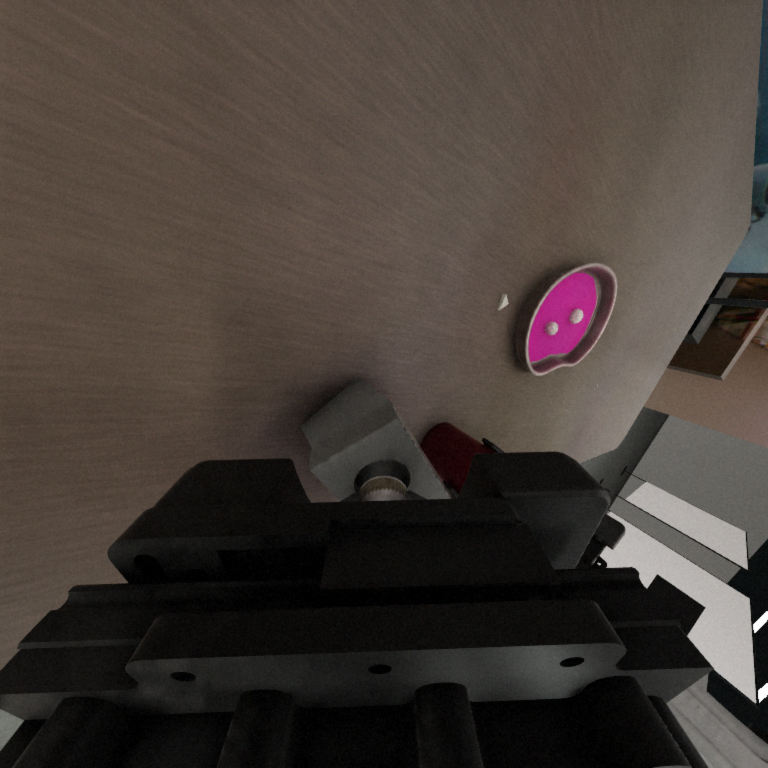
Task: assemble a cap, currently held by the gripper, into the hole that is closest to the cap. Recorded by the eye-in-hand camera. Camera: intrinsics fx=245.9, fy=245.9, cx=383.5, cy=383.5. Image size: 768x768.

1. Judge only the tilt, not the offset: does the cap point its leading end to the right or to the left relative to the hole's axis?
Right
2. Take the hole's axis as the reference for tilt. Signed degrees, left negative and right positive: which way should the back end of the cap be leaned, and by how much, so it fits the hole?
+7.6°
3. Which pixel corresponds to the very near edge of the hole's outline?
(378, 460)
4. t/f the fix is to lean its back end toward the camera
false
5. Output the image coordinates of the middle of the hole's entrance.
(382, 482)
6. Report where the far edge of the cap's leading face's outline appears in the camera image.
(386, 511)
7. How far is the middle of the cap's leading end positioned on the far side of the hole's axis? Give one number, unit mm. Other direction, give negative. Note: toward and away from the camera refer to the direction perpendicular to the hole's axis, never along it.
5.6
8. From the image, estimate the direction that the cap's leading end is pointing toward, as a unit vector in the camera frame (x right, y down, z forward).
[-0.03, -0.39, 0.92]
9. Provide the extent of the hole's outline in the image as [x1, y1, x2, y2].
[353, 459, 410, 503]
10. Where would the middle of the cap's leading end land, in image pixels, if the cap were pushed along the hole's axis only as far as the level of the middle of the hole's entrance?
(382, 489)
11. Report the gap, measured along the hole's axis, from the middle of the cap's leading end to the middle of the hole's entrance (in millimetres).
4.0
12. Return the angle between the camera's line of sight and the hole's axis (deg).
46.4
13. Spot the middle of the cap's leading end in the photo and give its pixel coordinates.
(383, 494)
